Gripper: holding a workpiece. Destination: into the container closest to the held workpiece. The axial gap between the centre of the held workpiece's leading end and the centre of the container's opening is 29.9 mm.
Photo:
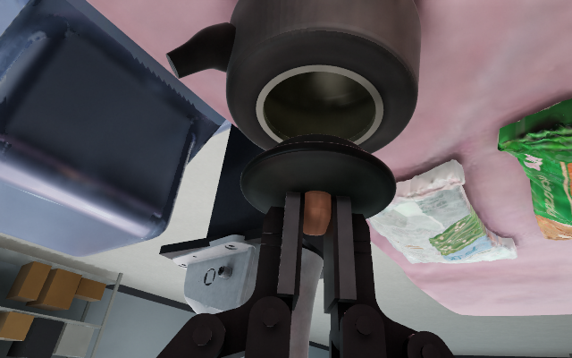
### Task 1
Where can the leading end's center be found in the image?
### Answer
[317, 166]
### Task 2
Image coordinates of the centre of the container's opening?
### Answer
[318, 116]
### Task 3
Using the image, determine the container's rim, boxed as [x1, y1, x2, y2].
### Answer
[263, 71, 375, 150]
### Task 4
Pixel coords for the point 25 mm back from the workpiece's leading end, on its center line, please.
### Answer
[315, 222]
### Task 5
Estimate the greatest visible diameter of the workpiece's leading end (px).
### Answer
103 px
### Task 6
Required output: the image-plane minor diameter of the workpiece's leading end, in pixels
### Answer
59 px
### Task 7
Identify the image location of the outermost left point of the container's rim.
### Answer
[262, 114]
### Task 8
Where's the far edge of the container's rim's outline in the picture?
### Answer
[316, 150]
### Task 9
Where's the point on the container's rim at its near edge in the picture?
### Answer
[320, 71]
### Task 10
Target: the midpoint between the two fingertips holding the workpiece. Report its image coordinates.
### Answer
[314, 222]
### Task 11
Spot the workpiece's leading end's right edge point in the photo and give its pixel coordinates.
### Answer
[369, 168]
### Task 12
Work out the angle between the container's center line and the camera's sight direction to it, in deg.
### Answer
48 degrees
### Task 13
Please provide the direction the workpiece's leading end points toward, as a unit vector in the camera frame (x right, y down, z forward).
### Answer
[0.08, -0.85, 0.53]
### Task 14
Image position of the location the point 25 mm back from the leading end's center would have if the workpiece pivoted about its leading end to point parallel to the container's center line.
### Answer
[314, 221]
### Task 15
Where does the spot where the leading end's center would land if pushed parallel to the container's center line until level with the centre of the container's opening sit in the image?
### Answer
[319, 112]
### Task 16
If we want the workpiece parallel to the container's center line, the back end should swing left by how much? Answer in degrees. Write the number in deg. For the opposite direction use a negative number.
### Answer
0
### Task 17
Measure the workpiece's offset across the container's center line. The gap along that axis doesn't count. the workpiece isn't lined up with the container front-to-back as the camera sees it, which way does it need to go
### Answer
back, away from the camera
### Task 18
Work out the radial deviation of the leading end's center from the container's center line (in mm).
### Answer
3 mm
